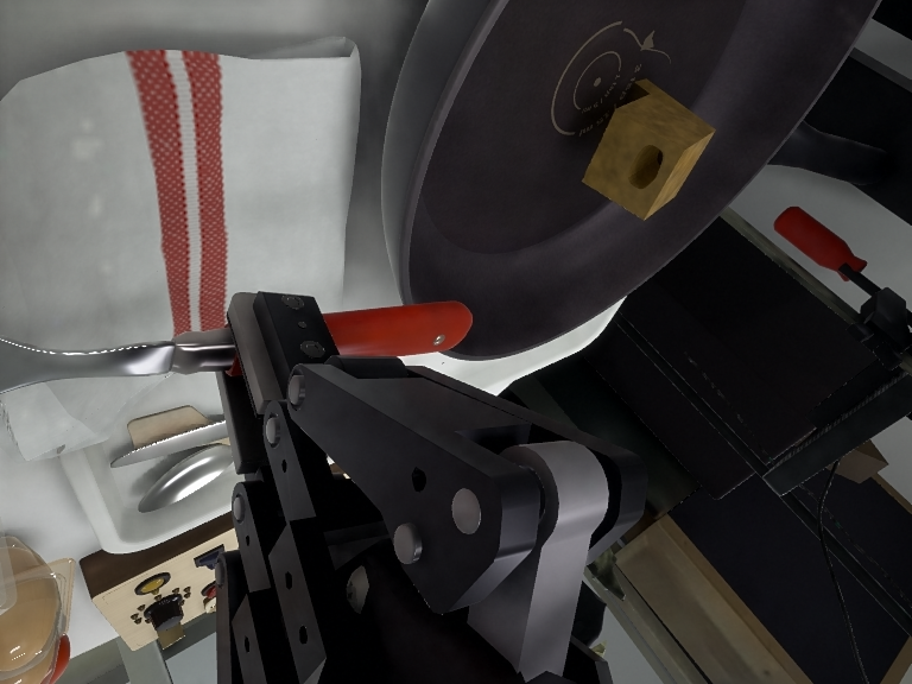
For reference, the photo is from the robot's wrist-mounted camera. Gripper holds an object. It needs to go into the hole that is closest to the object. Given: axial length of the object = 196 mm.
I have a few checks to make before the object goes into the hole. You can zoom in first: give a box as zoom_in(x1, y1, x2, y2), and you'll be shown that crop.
zoom_in(260, 110, 690, 540)
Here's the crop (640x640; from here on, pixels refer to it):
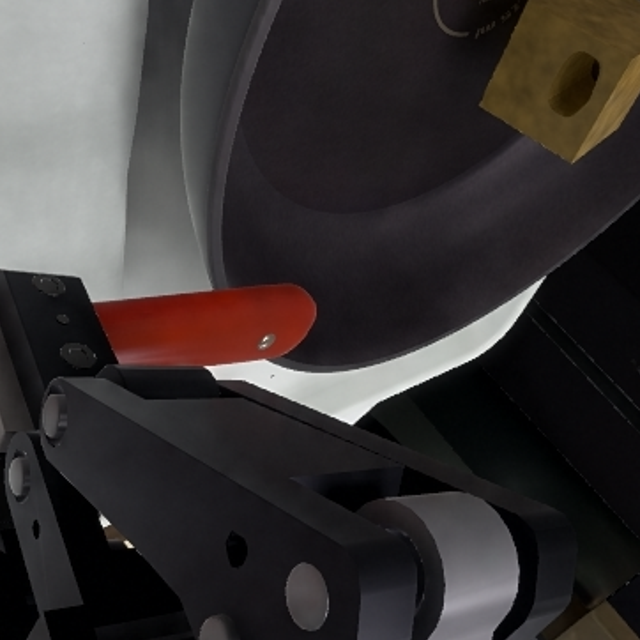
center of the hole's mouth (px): (574, 85)
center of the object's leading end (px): (306, 318)
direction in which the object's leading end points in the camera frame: [0.69, -0.10, 0.72]
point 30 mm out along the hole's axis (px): (536, 109)
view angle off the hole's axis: 26°
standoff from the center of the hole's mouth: 151.6 mm
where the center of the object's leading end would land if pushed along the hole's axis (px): (564, 134)
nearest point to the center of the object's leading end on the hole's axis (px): (307, 254)
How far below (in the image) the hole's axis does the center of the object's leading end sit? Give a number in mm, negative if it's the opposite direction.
+17.7
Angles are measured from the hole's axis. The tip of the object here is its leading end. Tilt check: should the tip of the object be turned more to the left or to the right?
left
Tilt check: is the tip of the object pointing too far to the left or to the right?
right
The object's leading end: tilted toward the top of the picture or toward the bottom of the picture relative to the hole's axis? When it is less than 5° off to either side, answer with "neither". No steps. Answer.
down
